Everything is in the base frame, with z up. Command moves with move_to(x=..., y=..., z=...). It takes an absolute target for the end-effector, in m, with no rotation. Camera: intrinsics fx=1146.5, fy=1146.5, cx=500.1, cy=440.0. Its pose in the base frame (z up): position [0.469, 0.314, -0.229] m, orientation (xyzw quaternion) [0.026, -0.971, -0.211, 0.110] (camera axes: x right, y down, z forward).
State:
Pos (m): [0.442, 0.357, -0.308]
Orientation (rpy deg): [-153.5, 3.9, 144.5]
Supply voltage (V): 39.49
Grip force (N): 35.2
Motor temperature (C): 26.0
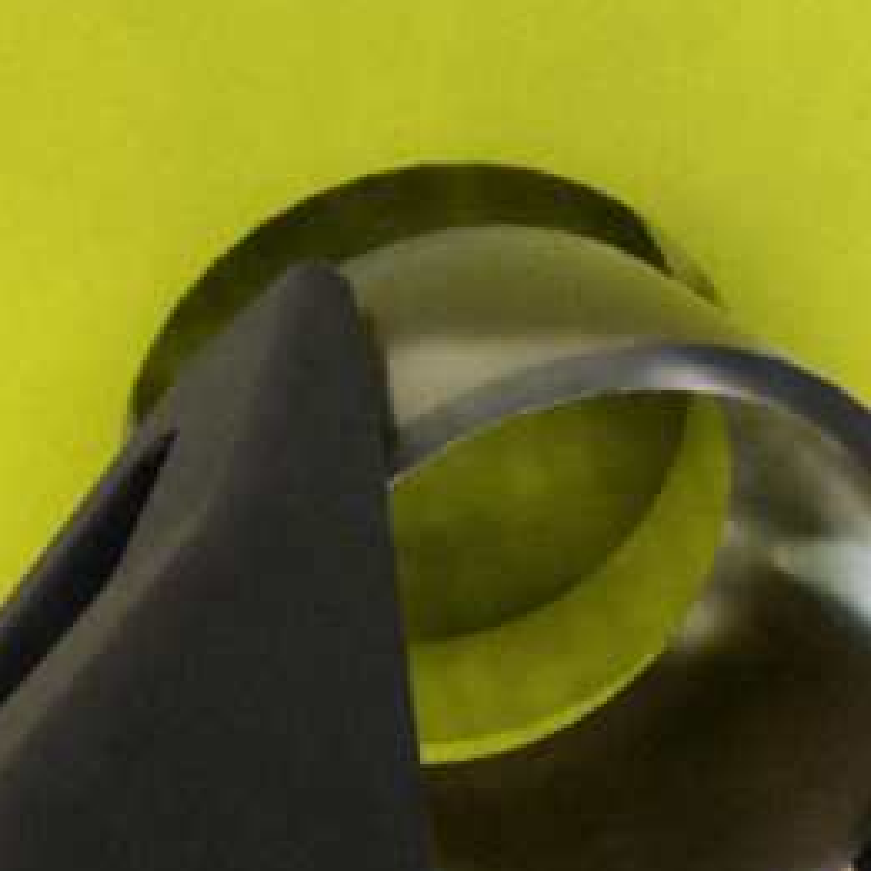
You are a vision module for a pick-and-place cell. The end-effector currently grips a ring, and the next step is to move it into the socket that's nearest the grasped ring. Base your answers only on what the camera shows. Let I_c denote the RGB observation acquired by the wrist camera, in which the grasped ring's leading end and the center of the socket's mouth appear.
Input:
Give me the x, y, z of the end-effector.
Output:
[0.442, 0.357, -0.308]
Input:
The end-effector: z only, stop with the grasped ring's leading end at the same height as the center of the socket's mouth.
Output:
move_to(x=0.442, y=0.357, z=-0.312)
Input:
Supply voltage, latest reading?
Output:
39.49 V
